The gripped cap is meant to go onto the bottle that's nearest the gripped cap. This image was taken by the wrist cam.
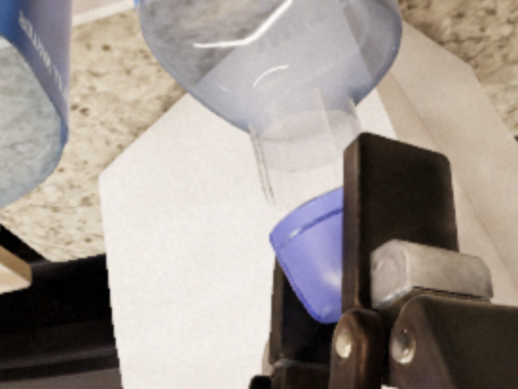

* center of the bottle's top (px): (319, 186)
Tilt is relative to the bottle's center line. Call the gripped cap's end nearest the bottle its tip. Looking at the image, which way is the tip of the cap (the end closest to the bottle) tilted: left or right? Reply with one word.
left
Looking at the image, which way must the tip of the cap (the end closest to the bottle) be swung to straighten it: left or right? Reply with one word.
right
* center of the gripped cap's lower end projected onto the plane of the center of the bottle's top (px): (329, 187)
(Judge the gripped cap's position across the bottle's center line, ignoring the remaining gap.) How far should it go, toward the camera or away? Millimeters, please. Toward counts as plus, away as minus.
+2.0 mm
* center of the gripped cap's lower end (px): (335, 210)
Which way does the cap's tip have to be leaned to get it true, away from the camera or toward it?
Away
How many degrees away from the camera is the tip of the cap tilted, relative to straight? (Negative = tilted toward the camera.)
-9°
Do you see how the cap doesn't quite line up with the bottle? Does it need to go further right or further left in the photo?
It needs to go further left.
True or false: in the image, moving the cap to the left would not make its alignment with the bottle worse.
True
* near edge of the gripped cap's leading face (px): (331, 187)
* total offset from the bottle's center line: 2.8 mm
